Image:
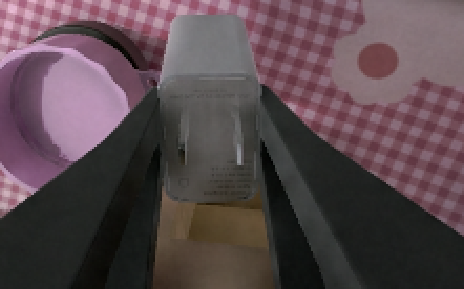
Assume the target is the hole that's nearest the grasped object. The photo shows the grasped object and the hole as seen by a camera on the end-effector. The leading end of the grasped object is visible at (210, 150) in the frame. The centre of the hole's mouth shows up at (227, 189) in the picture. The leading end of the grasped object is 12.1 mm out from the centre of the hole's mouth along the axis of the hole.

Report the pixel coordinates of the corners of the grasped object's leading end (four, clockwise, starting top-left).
(178, 112), (239, 111), (253, 202), (170, 203)
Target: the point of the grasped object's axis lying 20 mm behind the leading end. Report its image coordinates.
(209, 97)
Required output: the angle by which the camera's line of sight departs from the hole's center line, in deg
56
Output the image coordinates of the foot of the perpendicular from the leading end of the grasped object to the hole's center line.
(228, 155)
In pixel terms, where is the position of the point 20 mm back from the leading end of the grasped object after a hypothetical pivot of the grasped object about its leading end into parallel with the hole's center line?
(210, 92)
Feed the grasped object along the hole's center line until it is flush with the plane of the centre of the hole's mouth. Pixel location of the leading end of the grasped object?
(210, 184)
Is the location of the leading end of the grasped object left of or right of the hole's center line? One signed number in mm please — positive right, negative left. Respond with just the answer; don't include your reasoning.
-6
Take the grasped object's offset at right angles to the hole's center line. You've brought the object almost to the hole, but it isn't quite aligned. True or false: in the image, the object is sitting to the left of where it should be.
True
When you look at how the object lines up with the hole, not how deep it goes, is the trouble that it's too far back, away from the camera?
Yes
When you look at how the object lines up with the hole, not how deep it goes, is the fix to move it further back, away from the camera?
No
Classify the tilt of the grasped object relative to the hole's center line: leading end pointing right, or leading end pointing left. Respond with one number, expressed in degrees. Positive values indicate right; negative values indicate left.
+1
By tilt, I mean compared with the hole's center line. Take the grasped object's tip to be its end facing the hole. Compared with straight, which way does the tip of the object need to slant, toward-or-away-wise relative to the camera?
Toward the camera
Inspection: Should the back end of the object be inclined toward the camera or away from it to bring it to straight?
The back end should be inclined 9° away from the camera.
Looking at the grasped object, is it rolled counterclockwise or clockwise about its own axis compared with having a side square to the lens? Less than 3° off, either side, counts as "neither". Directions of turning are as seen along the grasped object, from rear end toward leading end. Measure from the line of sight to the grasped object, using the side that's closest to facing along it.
neither
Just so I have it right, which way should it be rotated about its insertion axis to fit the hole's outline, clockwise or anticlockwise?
Clockwise
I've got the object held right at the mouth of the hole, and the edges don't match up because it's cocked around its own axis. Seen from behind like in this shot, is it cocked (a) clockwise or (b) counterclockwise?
b
